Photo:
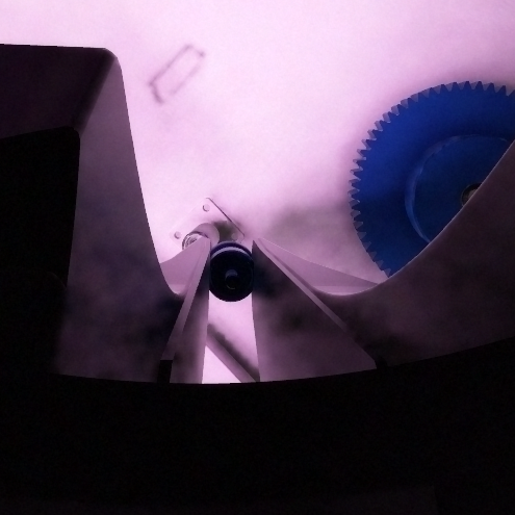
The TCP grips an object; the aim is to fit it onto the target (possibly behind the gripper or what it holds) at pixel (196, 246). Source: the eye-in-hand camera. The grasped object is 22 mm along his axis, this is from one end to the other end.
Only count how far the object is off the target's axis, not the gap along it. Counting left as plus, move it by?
9.8 mm

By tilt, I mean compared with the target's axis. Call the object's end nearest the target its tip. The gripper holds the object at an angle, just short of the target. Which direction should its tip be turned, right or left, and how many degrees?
Right, 10 degrees

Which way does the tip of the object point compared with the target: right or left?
Left

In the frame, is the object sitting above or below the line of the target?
Below

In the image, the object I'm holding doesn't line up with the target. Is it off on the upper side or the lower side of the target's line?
lower

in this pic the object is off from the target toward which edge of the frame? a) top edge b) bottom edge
b

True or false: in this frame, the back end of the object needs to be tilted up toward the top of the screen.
False

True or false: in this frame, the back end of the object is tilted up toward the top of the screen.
True
